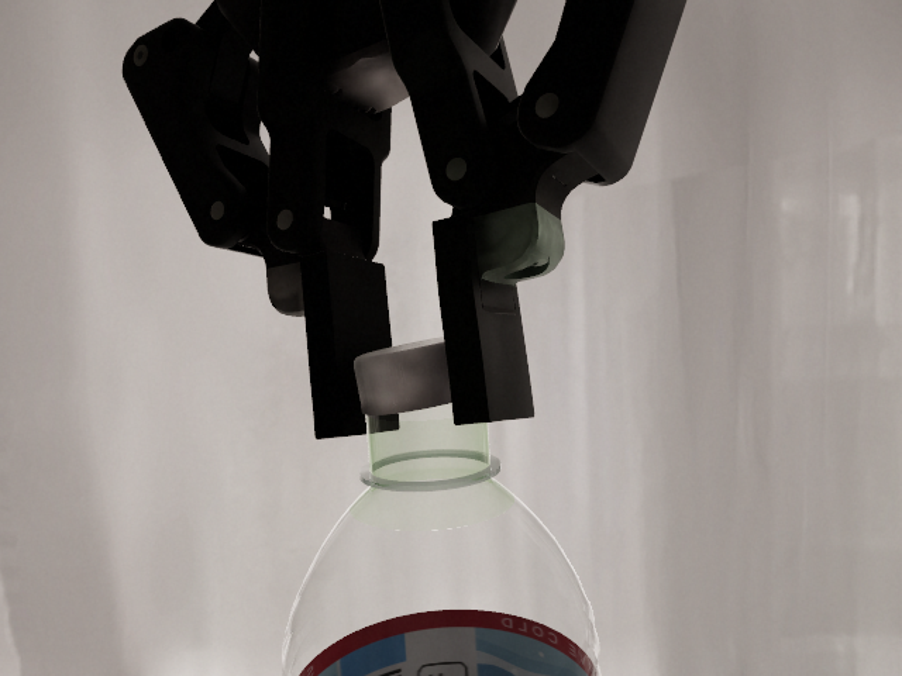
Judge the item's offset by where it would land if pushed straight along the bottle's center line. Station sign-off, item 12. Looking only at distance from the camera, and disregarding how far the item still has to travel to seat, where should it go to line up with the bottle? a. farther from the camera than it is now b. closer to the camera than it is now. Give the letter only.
b

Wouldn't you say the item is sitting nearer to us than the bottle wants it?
No

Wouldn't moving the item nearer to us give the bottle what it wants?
Yes

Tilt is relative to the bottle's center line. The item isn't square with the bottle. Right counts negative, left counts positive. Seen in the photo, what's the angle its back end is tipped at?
8°

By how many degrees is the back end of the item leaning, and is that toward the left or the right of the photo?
8°, toward the left.

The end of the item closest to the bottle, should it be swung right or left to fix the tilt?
It should be swung left.
